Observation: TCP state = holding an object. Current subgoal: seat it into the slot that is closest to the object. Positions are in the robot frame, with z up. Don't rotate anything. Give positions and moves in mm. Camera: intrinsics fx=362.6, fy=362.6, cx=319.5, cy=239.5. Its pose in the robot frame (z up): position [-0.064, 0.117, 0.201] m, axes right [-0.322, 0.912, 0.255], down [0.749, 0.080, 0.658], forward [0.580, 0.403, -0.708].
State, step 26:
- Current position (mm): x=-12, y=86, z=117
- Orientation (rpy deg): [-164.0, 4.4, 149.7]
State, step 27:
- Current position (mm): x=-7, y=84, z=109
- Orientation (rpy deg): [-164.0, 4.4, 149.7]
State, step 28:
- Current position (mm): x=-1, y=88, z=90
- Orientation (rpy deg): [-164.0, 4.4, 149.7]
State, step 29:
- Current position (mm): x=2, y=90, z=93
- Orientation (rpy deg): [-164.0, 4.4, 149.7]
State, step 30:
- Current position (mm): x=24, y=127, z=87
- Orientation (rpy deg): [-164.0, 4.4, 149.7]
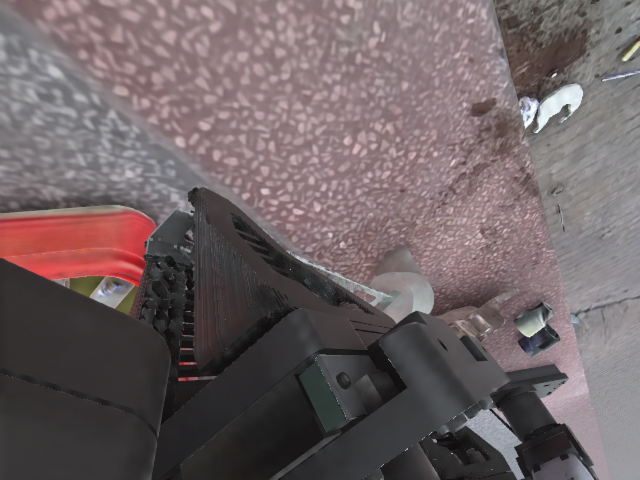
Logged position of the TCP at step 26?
x=-12, y=86, z=117
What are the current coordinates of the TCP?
x=24, y=127, z=87
